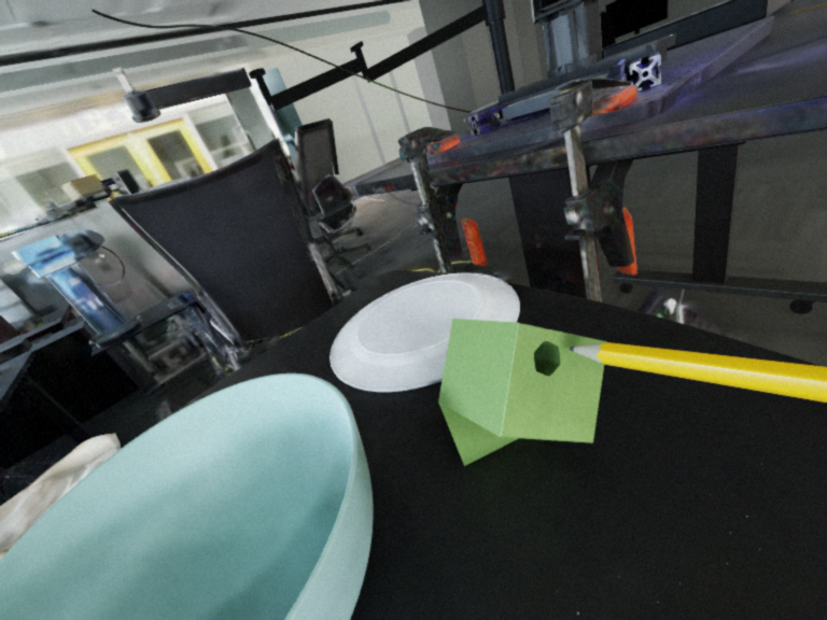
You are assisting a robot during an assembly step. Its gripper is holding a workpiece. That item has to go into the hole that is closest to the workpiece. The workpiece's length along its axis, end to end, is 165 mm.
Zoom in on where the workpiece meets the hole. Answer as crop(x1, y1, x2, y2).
crop(500, 290, 660, 450)
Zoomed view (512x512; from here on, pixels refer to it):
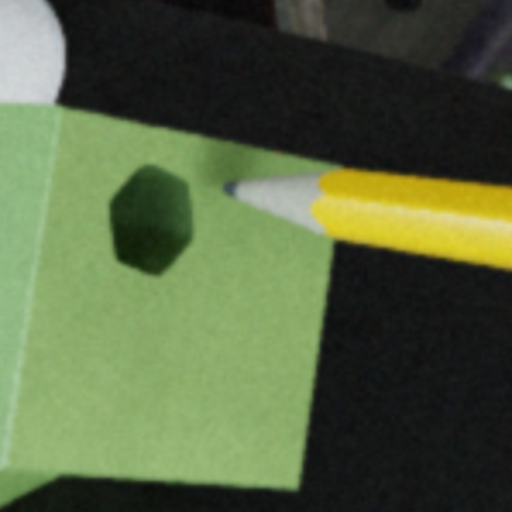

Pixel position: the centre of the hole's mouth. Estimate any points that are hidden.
(152, 220)

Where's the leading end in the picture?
(225, 187)

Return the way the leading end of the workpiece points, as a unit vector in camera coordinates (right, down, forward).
[-0.44, -0.02, 0.90]

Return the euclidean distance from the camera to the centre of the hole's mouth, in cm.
14.8 cm

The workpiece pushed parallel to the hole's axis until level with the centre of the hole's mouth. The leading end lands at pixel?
(198, 184)

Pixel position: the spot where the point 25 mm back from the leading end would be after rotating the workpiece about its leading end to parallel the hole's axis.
(421, 215)

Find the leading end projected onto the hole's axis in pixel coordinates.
(178, 225)

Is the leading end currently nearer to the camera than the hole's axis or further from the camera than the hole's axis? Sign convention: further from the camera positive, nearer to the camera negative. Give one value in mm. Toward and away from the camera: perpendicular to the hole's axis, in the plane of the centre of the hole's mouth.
6.4

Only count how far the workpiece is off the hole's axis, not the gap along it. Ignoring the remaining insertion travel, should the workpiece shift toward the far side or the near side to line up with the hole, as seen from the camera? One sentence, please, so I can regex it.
It should shift toward the near side.

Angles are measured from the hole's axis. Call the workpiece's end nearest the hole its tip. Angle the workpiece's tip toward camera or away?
away
